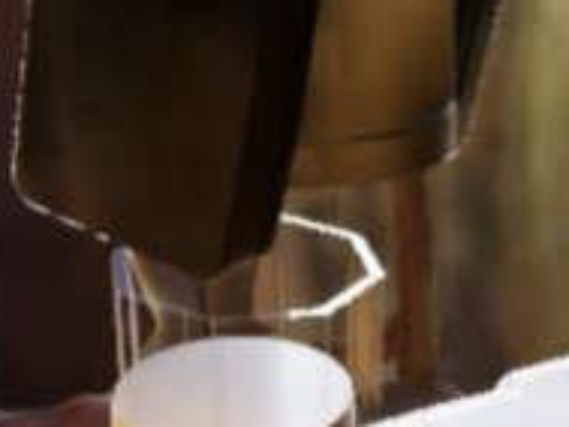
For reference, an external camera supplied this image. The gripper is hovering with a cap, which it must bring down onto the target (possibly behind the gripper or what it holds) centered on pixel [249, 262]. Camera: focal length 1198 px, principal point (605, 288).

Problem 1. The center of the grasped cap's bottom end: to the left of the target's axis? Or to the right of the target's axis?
right

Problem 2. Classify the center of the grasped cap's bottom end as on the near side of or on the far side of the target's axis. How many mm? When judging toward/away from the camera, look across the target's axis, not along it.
2.4 mm to the near side

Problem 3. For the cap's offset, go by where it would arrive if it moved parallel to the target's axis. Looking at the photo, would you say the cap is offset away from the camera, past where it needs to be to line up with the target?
No

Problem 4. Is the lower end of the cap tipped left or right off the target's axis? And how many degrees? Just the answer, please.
1° right

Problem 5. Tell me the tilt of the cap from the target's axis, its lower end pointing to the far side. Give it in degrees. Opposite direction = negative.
-1
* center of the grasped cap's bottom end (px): (284, 132)
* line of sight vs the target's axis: 66°
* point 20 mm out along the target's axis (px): (246, 76)
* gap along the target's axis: 15.2 mm
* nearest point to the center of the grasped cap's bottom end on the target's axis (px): (246, 124)
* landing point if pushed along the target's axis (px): (285, 271)
